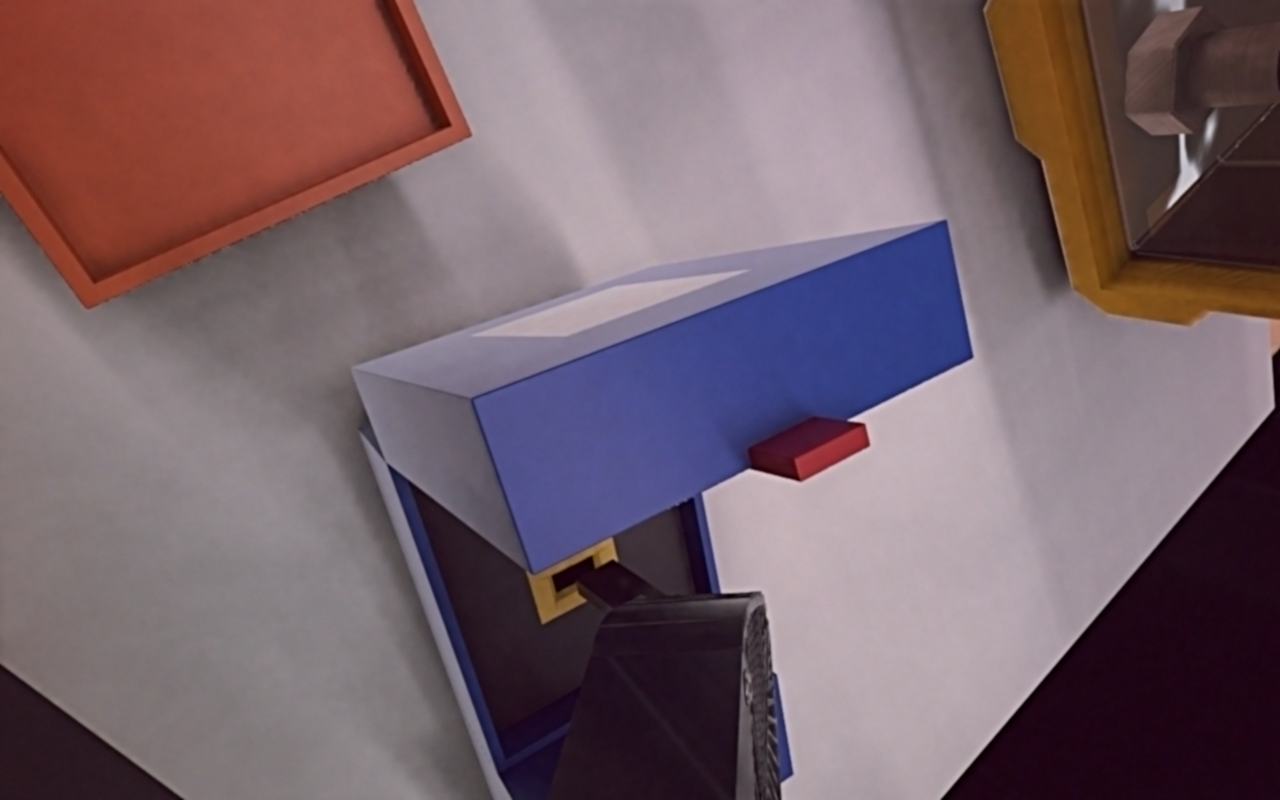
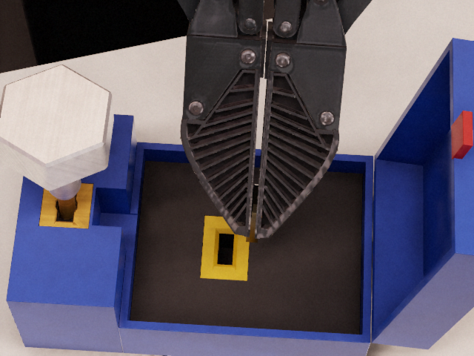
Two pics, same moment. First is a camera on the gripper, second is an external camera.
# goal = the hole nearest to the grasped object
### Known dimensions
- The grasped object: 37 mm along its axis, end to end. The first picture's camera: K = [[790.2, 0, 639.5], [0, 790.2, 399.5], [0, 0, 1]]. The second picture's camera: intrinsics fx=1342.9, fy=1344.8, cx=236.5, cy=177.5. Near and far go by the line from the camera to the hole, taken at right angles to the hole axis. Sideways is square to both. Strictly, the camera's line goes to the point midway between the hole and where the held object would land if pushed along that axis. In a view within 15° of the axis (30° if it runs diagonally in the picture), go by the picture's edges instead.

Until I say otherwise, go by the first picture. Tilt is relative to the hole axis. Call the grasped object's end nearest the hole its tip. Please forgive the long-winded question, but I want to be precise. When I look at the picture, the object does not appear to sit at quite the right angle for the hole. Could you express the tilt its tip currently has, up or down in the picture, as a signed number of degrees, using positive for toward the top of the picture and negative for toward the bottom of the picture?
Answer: -5°

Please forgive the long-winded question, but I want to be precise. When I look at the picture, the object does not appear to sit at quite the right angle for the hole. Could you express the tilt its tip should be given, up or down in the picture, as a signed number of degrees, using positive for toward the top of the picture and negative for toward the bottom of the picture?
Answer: +5°

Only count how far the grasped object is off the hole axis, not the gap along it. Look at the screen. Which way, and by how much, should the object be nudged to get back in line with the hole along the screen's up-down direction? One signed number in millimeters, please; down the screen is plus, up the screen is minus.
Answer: +3 mm

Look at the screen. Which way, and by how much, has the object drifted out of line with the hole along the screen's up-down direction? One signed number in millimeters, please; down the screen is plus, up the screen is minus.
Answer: -3 mm

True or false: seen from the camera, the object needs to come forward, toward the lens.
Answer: False

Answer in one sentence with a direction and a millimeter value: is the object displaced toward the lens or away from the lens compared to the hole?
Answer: It is displaced 9 mm toward the lens.
